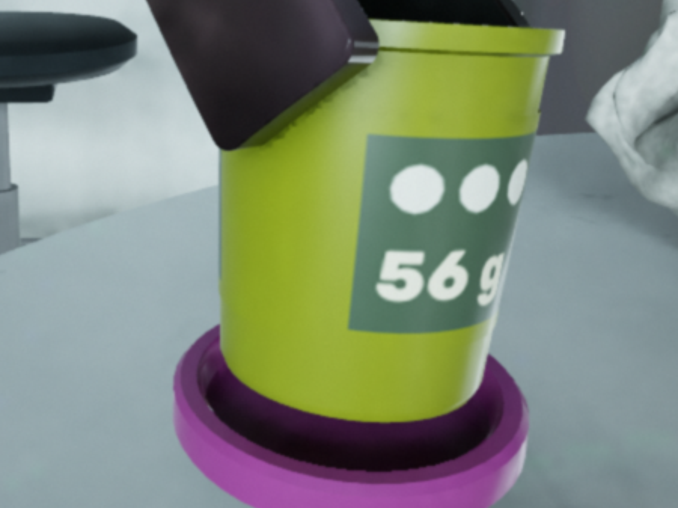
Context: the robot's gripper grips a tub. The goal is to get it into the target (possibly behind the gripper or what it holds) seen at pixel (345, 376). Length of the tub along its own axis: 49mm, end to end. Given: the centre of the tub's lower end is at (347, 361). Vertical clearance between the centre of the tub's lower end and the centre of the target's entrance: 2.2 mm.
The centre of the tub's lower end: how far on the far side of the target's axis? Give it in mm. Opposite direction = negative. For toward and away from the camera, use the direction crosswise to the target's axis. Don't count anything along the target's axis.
0
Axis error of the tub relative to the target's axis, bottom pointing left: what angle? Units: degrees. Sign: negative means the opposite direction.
+1
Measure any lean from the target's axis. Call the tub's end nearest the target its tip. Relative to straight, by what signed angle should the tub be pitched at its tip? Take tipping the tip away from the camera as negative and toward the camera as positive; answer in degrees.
-6°
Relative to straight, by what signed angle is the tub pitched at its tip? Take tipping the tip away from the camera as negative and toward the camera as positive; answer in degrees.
+6°
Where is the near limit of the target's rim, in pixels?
(340, 467)
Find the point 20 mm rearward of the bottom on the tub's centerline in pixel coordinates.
(358, 228)
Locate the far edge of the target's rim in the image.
(349, 310)
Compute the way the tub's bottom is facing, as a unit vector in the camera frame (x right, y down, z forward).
[-0.05, 0.99, 0.15]
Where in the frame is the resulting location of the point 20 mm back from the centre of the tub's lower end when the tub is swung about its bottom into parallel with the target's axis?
(354, 232)
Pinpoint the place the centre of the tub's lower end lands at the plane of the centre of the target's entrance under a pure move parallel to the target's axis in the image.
(346, 375)
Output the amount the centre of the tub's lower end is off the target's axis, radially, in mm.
0 mm
